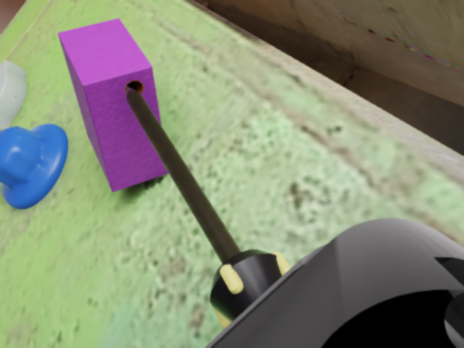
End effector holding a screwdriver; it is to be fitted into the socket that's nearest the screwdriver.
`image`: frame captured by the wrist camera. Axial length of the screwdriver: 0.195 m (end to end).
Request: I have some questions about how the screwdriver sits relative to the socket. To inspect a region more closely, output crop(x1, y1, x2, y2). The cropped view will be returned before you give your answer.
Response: crop(80, 10, 200, 130)
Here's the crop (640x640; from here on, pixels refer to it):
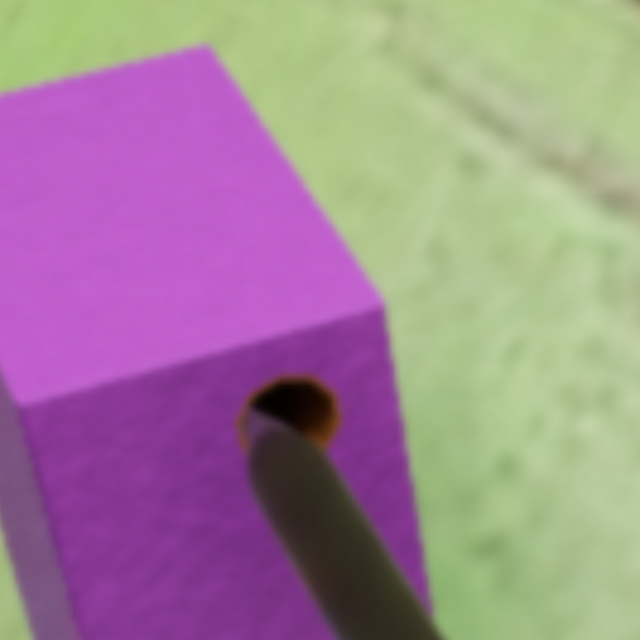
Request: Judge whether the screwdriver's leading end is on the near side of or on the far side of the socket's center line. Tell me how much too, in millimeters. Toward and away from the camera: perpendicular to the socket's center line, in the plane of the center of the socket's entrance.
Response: Near side, 8 mm
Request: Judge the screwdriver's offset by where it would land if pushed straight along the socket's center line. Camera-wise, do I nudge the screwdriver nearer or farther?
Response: farther
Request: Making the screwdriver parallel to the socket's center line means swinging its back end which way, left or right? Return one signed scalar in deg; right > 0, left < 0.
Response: -0.6
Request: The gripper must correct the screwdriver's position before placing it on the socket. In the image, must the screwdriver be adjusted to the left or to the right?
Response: To the right
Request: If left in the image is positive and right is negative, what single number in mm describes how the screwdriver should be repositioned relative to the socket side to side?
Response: -2 mm
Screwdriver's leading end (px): [246, 403]
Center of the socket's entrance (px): [289, 421]
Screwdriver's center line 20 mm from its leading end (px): [335, 551]
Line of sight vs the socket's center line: 35.3°
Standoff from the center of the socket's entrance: 7 mm
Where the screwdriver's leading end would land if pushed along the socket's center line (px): [217, 355]
